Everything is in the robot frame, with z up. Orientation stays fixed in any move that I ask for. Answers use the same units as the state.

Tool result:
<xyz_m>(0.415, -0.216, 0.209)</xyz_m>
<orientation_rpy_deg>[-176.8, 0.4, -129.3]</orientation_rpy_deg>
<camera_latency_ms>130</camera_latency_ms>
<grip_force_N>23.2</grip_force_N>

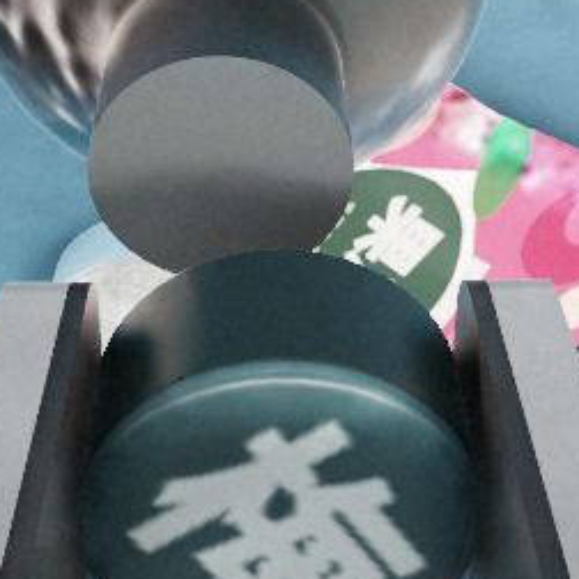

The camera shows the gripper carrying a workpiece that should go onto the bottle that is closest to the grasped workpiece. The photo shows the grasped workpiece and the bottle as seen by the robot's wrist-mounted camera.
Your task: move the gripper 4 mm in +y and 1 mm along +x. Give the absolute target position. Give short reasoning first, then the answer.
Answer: Now at (0.415, -0.216, 0.209)
Move by (0.001, 0.004, 0.000)
x: 0.415 + 0.001 = 0.416
y: -0.216 + 0.004 = -0.212
z: 0.209 + 0.000 = 0.209
Answer: (0.416, -0.212, 0.209)
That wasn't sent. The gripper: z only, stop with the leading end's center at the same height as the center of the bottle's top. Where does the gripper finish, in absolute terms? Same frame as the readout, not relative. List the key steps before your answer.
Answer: Now at (0.415, -0.216, 0.209)
Move by (0.000, 0.000, -0.018)
x: 0.415 + 0.000 = 0.415
y: -0.216 + 0.000 = -0.216
z: 0.209 - 0.018 = 0.191
Answer: (0.415, -0.216, 0.191)
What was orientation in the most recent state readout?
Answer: [-176.8, 0.4, -129.3]
